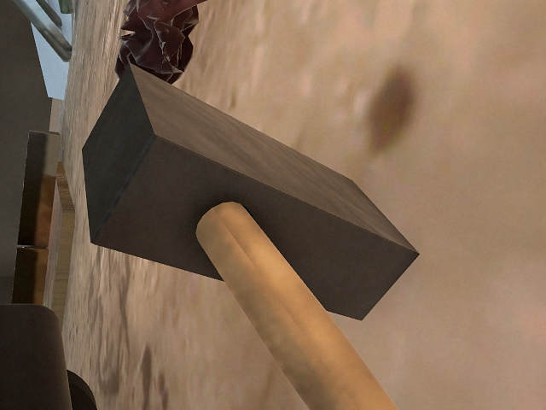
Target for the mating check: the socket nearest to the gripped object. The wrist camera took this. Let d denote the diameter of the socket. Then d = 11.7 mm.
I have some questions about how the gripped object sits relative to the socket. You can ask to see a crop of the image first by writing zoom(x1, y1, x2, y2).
zoom(80, 100, 390, 410)
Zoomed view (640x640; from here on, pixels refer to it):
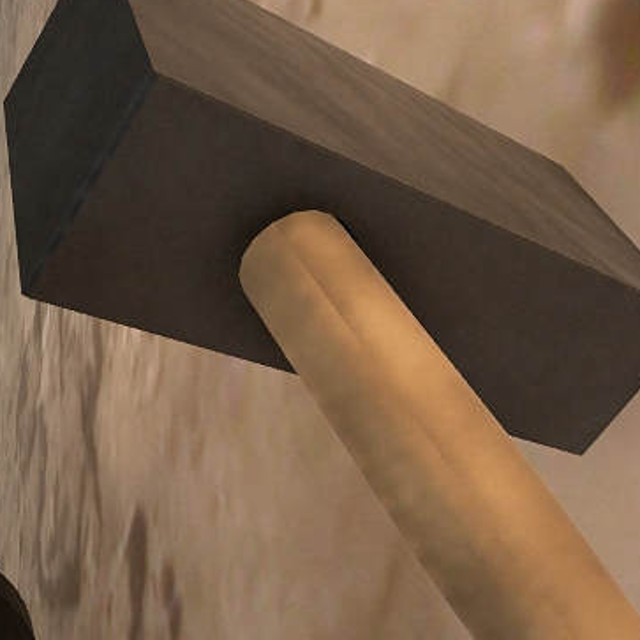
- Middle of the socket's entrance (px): [302, 264]
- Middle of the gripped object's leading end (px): [293, 257]
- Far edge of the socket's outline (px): [321, 306]
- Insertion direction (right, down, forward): [-0.34, -0.55, 0.76]
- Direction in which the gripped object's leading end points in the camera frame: [-0.51, -0.59, 0.63]
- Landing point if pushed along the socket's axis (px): [286, 242]
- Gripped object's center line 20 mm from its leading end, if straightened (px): [361, 407]
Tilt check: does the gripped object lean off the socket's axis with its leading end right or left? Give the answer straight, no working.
Left
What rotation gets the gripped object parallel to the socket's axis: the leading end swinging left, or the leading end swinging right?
Right
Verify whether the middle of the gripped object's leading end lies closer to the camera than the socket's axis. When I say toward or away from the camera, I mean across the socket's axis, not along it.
Yes
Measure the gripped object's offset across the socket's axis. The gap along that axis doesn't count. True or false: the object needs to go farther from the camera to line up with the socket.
True
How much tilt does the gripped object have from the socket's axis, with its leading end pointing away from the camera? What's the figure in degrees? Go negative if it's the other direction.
-9
